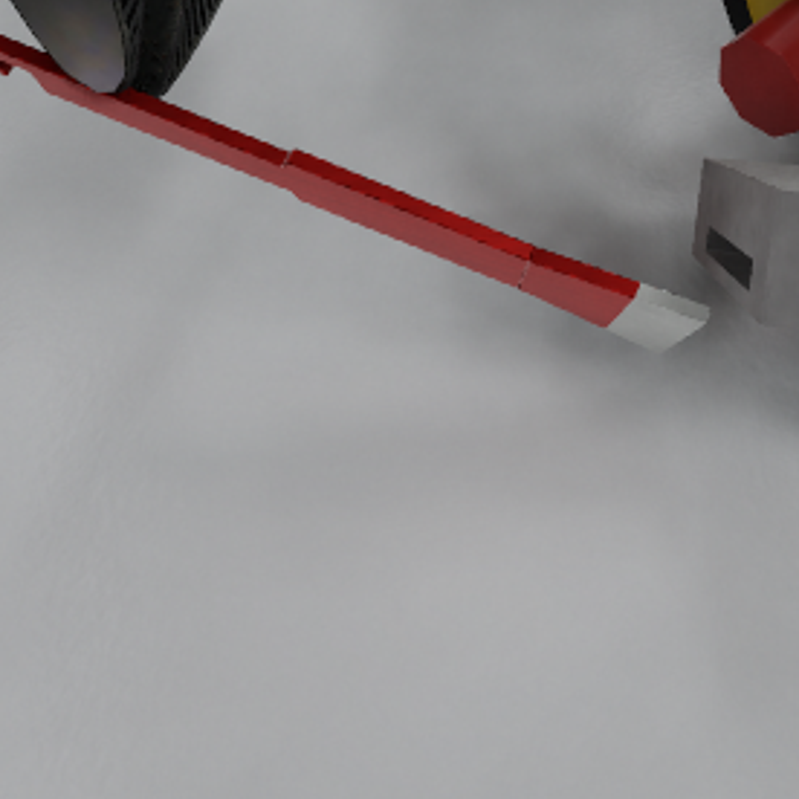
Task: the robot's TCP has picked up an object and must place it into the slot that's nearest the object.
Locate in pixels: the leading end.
[684, 332]
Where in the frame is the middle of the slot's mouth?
[726, 255]
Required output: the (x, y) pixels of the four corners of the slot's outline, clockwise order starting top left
[708, 225], [753, 260], [749, 292], [705, 251]
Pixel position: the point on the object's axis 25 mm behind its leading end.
[552, 279]
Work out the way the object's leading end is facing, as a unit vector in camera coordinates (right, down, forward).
[0.92, 0.38, 0.04]
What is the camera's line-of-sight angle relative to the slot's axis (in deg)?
76
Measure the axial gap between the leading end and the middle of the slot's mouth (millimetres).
2.7
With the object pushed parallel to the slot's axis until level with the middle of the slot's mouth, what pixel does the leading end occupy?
[699, 334]
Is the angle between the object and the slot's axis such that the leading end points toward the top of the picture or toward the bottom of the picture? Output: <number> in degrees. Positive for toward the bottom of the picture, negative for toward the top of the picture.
18
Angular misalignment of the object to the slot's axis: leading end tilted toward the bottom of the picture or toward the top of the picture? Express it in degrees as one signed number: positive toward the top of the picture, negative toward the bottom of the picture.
-18
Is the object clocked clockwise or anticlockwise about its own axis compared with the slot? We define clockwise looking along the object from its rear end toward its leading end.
Anticlockwise
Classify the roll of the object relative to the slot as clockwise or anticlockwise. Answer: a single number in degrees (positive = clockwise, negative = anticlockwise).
-29
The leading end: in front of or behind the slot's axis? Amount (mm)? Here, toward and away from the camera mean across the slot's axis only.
15.1 mm behind
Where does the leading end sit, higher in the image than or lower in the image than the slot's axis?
Lower
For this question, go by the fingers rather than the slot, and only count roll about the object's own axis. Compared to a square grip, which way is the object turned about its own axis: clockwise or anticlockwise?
Anticlockwise
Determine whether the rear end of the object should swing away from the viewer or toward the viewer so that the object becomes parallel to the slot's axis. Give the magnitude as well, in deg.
1 deg toward
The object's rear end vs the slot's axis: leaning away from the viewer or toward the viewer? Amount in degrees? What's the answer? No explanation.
1 deg away
